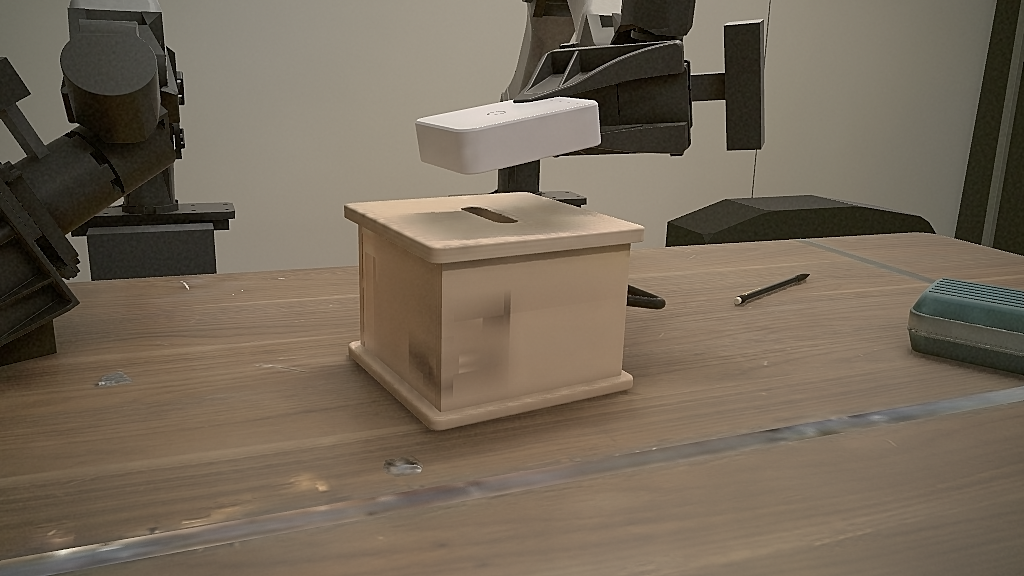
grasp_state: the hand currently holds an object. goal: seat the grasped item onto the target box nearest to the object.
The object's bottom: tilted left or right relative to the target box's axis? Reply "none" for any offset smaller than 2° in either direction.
right
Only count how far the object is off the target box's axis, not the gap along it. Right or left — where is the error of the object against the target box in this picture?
Right
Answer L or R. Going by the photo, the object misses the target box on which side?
R
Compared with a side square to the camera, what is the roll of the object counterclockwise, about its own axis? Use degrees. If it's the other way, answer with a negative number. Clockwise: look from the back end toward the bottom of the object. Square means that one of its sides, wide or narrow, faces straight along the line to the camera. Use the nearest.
28
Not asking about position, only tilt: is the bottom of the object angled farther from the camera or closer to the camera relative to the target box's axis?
farther
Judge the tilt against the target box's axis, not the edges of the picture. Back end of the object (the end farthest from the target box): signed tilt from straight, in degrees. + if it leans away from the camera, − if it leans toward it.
-5°
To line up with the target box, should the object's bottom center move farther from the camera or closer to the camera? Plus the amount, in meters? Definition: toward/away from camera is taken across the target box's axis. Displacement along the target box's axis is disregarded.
Unclear from this view: probably between 0.0070 m closer and 0.0080 m farther. I'd look again from closer, or from another side.
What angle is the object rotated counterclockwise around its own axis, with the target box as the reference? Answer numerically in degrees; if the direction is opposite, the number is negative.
-1
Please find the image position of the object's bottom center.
(509, 153)
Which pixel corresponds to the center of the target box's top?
(488, 214)
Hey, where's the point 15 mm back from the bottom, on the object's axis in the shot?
(507, 130)
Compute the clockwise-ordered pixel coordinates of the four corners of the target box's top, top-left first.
(340, 203), (526, 191), (649, 227), (433, 248)
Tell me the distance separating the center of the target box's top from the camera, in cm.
54.9 cm
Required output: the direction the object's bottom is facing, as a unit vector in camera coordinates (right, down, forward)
[0.12, 0.93, 0.35]
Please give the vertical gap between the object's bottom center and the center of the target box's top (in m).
0.0410
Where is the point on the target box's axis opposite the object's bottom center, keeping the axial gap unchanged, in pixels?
(489, 152)
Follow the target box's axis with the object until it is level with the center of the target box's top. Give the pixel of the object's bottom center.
(508, 216)
